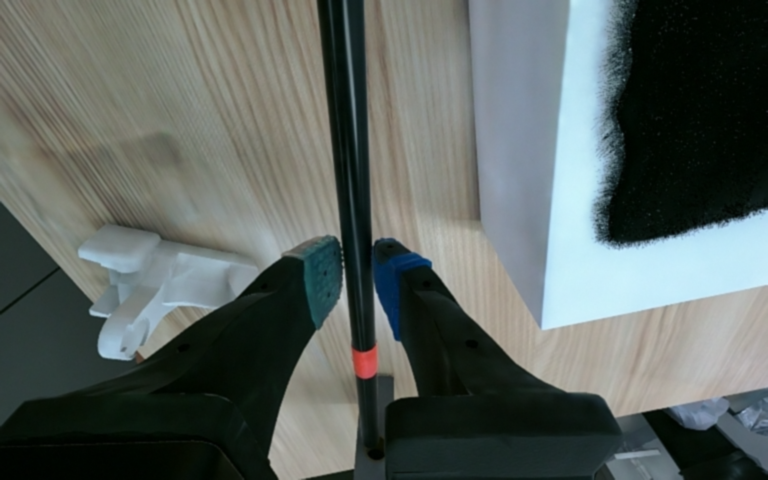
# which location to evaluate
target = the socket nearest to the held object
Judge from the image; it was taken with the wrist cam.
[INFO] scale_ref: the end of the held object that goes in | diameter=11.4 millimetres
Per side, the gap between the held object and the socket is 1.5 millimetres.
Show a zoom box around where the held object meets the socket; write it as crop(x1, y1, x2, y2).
crop(330, 380, 430, 480)
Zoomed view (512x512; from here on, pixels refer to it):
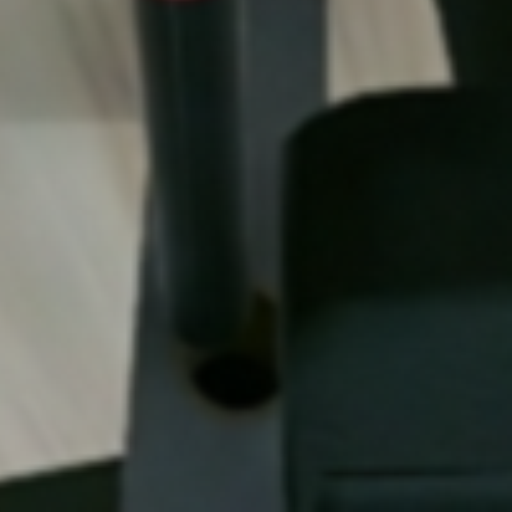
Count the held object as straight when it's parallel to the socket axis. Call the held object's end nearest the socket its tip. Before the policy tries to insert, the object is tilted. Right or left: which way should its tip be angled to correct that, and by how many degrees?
Left, 4 degrees
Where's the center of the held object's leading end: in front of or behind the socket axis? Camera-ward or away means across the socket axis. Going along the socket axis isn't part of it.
behind
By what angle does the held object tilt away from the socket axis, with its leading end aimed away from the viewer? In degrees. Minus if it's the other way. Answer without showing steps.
4
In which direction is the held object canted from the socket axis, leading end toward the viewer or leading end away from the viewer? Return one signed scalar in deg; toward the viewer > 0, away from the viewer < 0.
-4
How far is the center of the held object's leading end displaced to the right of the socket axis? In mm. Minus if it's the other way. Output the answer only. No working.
-4
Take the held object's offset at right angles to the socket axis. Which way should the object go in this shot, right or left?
It should go right.
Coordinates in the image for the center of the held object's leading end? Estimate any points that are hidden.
(208, 305)
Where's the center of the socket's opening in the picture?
(239, 347)
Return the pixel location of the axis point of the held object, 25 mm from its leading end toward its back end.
(201, 207)
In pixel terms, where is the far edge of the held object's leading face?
(212, 258)
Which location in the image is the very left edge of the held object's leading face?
(163, 302)
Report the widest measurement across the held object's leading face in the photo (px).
97
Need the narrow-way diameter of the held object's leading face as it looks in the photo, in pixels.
88
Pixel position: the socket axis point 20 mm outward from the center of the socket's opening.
(247, 260)
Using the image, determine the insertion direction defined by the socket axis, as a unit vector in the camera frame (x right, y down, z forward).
[-0.06, 0.86, 0.51]
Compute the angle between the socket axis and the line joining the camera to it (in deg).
26
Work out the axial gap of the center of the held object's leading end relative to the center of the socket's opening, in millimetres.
2
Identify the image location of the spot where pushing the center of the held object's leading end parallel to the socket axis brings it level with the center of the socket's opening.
(207, 315)
